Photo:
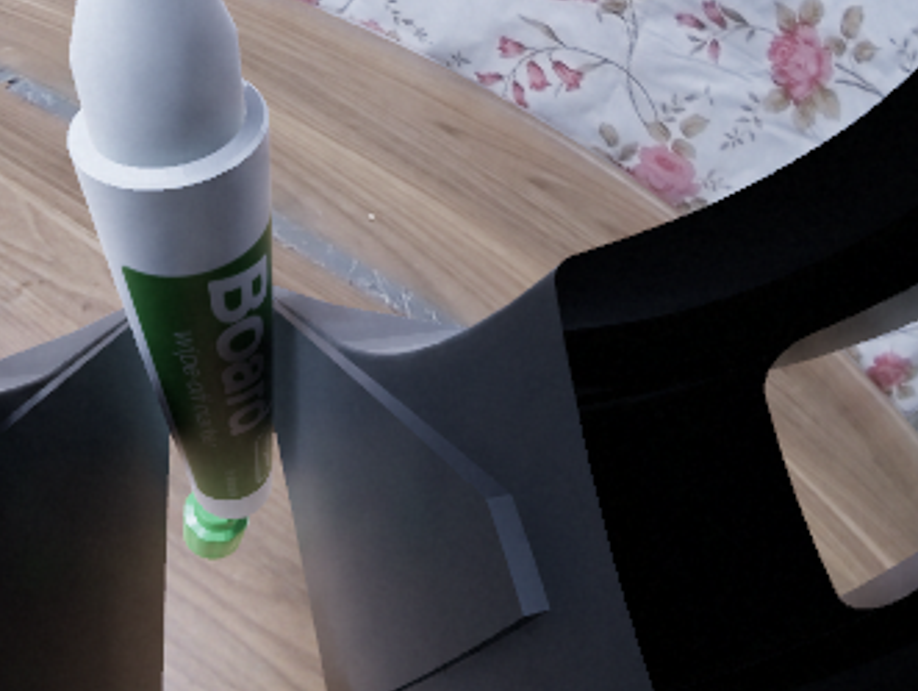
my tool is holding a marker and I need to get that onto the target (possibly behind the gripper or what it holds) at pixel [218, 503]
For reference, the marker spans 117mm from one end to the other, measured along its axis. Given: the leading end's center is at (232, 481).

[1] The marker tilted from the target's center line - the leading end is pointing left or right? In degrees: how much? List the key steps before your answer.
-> Leading end at (232, 481)
50 mm back along its center line: (211, 365)
If it were straight, that would be at (258, 366)
The difference has a component of 46.8 px left
At about 7.07 px/mm, that's 46.8 / 7.07 = 6.6 mm
Its top leans asin(6.6 / 50) = 8° that way, so its leading end points right
Answer: 8° right
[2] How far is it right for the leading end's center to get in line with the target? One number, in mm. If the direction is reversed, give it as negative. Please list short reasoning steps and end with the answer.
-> Leading end at (232, 481), target at (218, 503)
Gap along the axis ≈ 20.5 mm
Pushed straight on, it lands at (226, 508)
Its miss has a component of 8.6 px right
Scale that way ≈ 4.1 px/mm
Offset = 8.6 / 4.1 = 2.1 mm
Answer: -2.1
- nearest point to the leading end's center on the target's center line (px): (223, 476)
